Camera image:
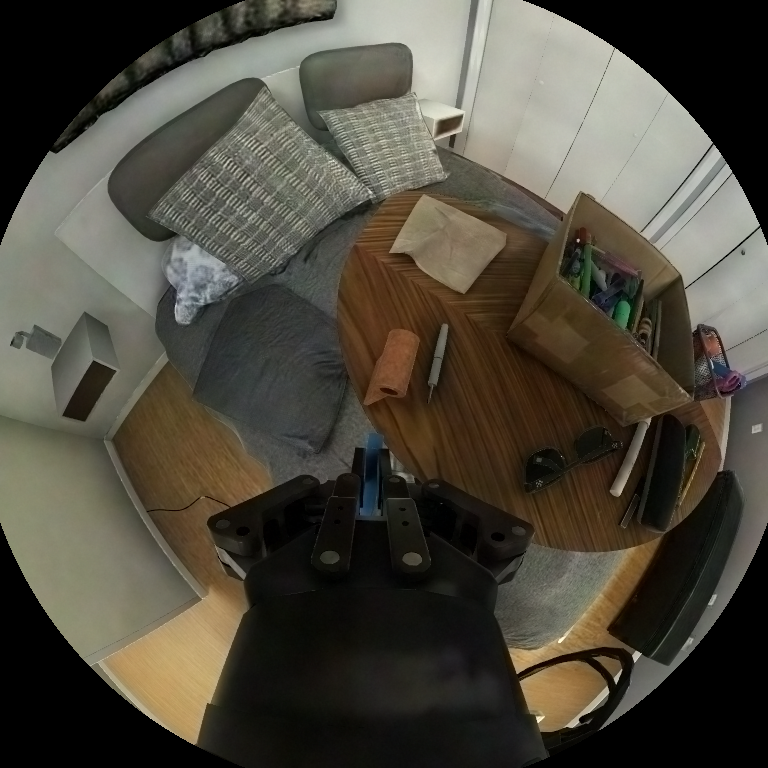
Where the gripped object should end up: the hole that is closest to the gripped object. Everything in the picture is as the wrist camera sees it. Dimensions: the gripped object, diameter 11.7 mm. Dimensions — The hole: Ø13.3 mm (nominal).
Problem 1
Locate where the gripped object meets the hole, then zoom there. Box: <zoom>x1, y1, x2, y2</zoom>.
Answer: <zoom>300, 380, 440, 520</zoom>
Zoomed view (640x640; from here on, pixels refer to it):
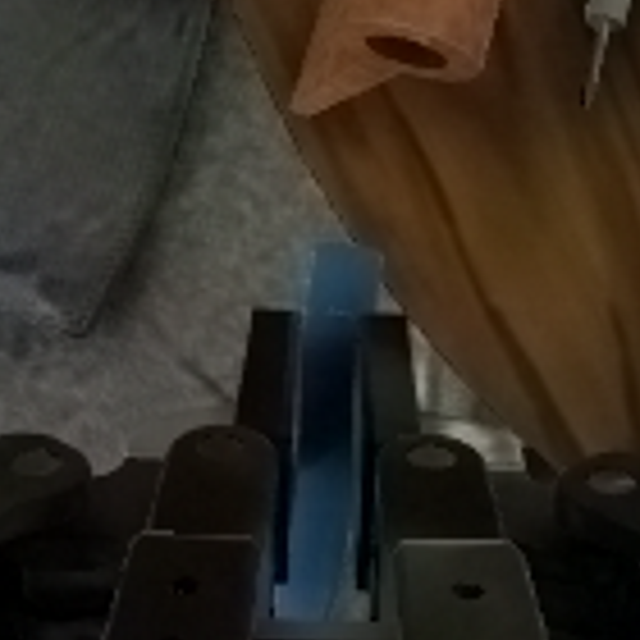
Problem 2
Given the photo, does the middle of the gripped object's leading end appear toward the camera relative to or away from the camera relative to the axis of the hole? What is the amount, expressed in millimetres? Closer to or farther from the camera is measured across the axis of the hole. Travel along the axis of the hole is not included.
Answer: Can't tell exactly from this view: somewhere between 8 mm toward and 2 mm away. A closer look or another angle would help.
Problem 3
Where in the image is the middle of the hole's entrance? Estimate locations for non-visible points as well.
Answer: (406, 52)
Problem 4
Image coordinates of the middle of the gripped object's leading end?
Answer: (348, 250)
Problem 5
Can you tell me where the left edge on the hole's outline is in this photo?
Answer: (364, 40)
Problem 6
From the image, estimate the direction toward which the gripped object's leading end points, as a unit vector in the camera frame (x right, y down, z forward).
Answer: [0.11, -0.92, 0.38]
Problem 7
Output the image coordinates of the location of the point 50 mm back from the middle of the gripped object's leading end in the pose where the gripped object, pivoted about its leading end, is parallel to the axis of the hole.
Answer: (253, 575)
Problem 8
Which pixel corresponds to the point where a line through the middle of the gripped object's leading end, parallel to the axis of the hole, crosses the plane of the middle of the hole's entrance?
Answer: (405, 51)
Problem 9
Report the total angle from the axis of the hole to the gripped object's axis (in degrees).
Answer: 10°
